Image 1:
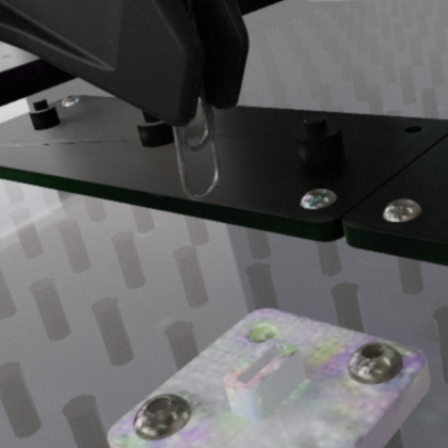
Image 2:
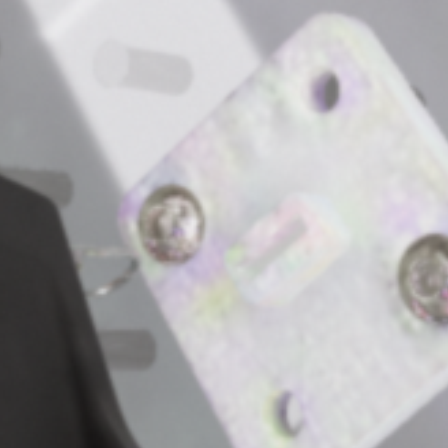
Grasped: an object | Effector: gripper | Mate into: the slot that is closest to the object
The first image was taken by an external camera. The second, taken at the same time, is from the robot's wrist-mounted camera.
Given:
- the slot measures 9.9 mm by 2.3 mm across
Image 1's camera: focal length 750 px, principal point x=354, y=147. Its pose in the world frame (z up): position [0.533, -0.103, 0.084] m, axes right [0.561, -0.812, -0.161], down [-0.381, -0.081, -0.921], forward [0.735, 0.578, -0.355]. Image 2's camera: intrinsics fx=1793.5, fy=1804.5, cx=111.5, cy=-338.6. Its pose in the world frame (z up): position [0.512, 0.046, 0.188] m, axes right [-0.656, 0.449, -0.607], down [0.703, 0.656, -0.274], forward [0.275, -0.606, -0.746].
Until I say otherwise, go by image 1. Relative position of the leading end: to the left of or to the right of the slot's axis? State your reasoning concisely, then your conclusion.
Leading end at x=204, y=199, slot at x=261, y=362
Gap along the axis ≈ 28.5 mm
Pushed straight in, it lands at x=245, y=355
Its miss has a component of 14.8 px to the left
Scale that way ≈ 6.28 px/mm
Offset = 14.8 / 6.28 = 2.4 mm
=> Left
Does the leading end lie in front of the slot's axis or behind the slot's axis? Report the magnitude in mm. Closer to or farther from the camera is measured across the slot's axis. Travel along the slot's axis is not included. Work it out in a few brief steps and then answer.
Image 1: leading end at x=204, y=199, slot at x=261, y=362
Image 2: leading end at x=131, y=275, slot at x=271, y=248
Let g be the gap along the axis, d the offset away from image 1's camera, and s the offset to the right in image 1
s ≈ -2.4 mm
In image 1 it looks 25.2 mm out along the axis: 0.82 g + 0.57 d + 0.01 s = 25.2
In image 2 it looks 3.2 mm across the axis (down is positive): 1.0 d - 0.02 s = 3.2
Solving: g = 28.6 mm, d = 3.2 mm
=> Behind, 3.2 mm
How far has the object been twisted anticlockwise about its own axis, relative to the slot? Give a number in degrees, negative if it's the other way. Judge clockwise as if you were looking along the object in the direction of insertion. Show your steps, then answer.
Across its leading end, its midline runs from x=190, y=206 to x=218, y=193
Matched to the slot, that would run from x=190, y=207 to x=218, y=193
So it's rolled about 0°
=> 0
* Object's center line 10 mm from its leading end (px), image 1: x=195, y=137
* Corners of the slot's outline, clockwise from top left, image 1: x=236, y=379, x=276, y=343, x=286, y=346, x=246, y=382
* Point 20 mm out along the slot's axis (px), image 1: x=234, y=254
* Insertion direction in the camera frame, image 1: [0.16, 0.92, 0.35]
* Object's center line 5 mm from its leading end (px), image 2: x=96, y=273
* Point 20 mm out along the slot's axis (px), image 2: x=165, y=242
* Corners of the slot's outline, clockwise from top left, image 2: x=236, y=266, x=296, y=212, x=307, y=229, x=246, y=284
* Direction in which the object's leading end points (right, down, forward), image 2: [0.68, 0.26, 0.68]
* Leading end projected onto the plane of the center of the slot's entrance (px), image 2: x=288, y=280
